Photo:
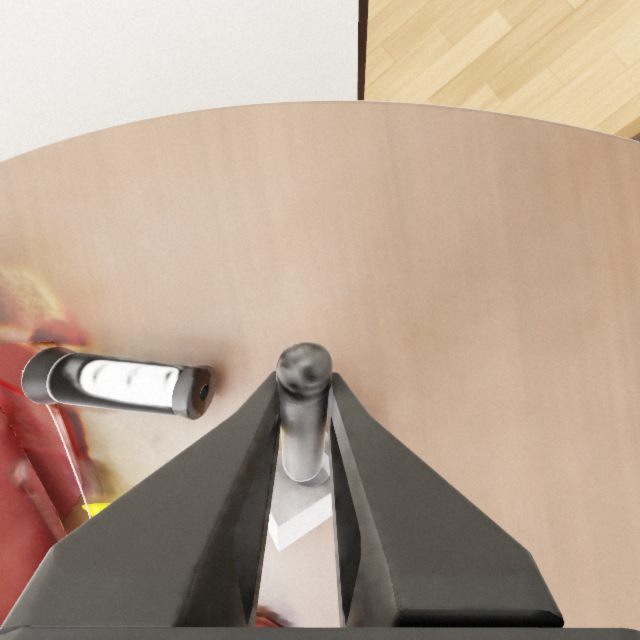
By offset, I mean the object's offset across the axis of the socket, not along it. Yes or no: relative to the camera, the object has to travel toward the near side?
No
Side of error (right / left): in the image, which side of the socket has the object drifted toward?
Left
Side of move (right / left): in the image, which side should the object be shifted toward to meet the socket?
Right
